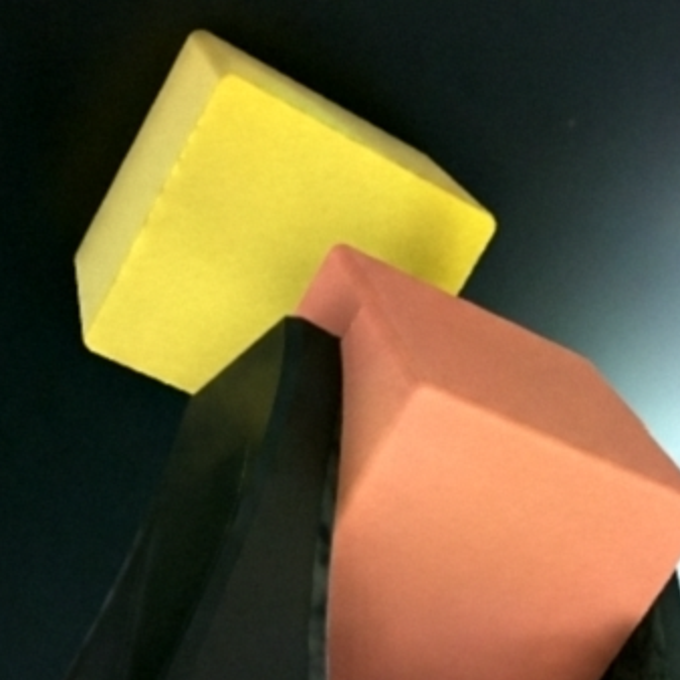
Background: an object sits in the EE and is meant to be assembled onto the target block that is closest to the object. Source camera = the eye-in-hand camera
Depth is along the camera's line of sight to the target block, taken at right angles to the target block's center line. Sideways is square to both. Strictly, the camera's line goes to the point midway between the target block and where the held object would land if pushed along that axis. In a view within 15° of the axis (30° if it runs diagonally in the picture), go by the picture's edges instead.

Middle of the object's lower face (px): x=387, y=439
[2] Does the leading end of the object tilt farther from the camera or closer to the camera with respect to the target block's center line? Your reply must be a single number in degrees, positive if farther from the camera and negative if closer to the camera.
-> -6
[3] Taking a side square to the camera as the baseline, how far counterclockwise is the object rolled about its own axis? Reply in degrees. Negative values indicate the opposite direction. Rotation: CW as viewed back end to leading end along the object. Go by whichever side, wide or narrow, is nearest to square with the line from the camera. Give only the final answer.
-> +35
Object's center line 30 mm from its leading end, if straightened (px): x=463, y=574
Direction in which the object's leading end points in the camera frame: [-0.35, -0.47, 0.81]
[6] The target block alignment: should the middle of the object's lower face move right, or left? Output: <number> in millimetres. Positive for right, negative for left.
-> -0.4
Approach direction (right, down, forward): [-0.31, -0.40, 0.86]
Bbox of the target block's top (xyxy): [76, 64, 503, 468]
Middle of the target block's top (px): x=296, y=281
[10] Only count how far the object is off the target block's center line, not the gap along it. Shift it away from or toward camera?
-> Toward
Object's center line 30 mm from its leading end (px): x=476, y=598
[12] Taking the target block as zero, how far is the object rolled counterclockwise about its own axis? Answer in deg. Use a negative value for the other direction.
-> +1
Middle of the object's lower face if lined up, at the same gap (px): x=324, y=332
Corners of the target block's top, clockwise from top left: x=224, y=64, x=503, y=220, x=358, y=468, x=76, y=346
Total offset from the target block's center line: 14.1 mm
